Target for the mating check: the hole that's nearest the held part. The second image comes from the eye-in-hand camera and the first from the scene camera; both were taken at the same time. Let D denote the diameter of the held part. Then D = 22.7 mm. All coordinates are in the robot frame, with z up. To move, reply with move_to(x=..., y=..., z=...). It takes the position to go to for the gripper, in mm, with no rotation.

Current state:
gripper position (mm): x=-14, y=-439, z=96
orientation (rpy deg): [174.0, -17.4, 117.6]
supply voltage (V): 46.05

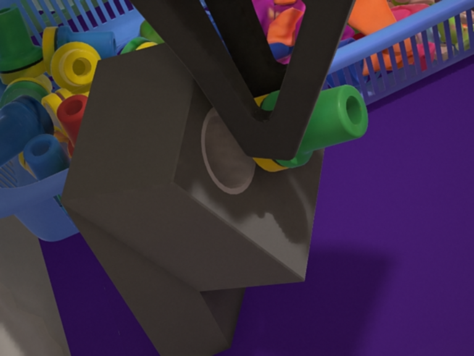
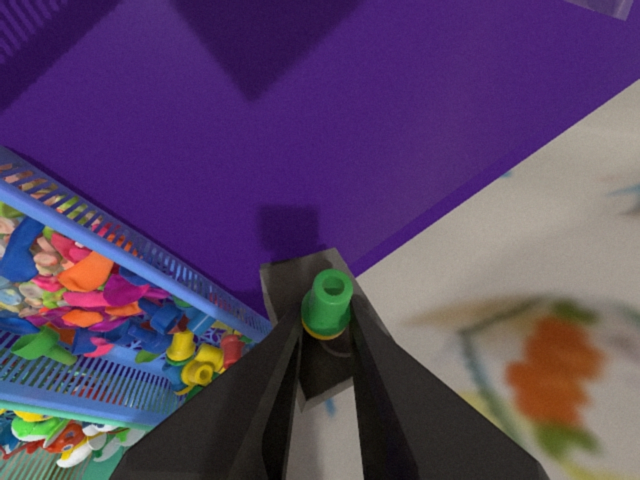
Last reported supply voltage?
46.05 V

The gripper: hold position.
move_to(x=-14, y=-439, z=96)
